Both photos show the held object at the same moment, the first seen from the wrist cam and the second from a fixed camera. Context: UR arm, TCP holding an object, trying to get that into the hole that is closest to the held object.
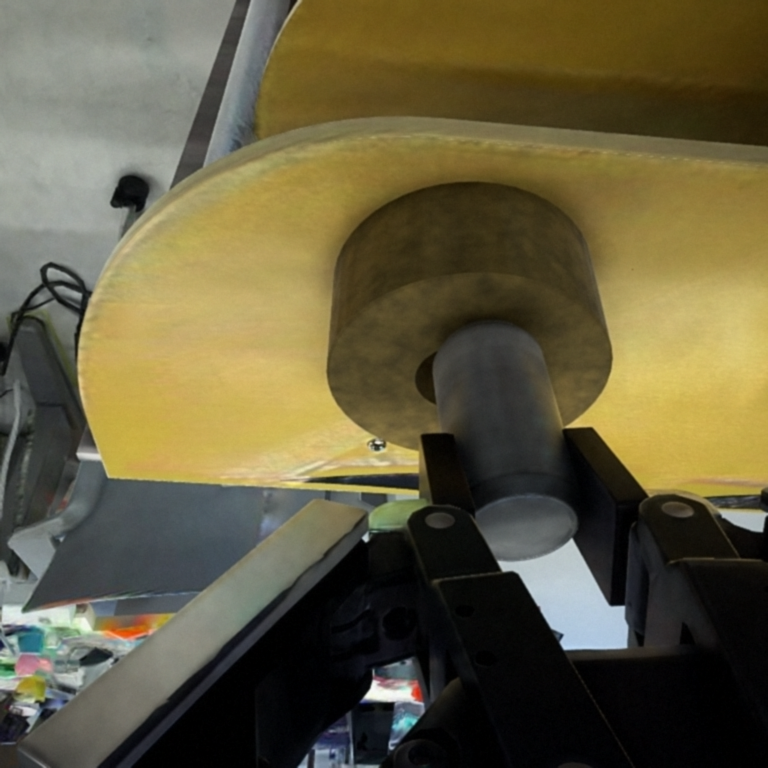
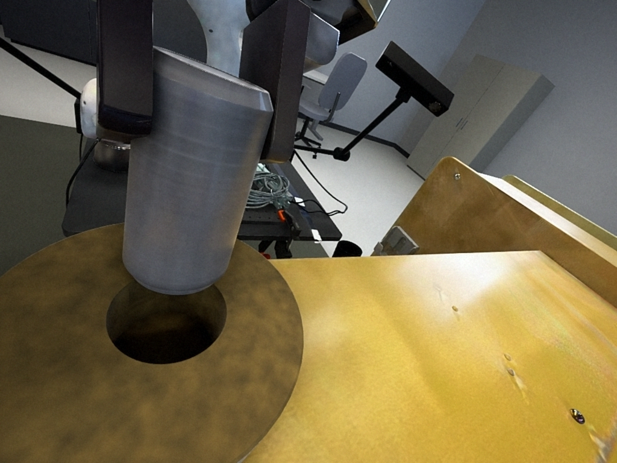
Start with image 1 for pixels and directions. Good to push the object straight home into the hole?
No. Swing the object's tail end 4 degrees left and 7 degrees farther from the camera, pivoting on its leading end. Shift the object 0.51 cm left and 1.23 cm farther from the camera. Then slide it straight in.
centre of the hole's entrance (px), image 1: (467, 378)
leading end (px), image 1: (485, 355)
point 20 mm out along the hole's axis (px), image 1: (472, 439)
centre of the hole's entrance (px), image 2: (172, 310)
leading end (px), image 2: (177, 266)
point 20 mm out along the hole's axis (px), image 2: (181, 259)
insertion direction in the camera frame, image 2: [-0.38, 0.75, 0.55]
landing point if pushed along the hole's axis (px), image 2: (176, 272)
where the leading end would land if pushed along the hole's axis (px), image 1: (484, 347)
